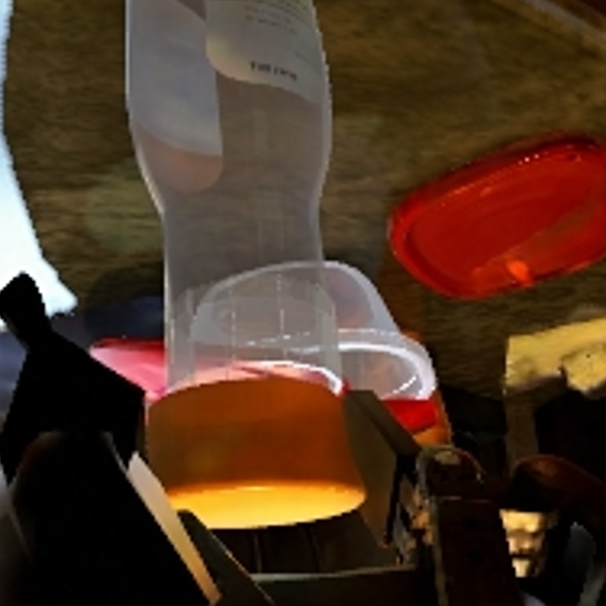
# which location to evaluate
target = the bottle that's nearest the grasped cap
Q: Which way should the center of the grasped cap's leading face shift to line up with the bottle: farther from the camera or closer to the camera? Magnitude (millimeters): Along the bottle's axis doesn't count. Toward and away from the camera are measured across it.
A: Hard to tell from this view: probably between 8 mm closer and 3 mm farther. I'd look again from closer, or from another side.
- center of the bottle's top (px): (255, 394)
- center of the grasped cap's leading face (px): (244, 411)
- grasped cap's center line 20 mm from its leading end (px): (248, 495)
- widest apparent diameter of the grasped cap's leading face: 193 px
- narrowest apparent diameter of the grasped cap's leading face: 59 px
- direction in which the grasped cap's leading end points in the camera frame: [0.00, -0.90, 0.43]
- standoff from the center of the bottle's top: 3 mm
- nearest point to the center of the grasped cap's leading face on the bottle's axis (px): (255, 406)
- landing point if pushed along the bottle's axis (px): (243, 399)
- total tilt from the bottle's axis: 0.6 deg
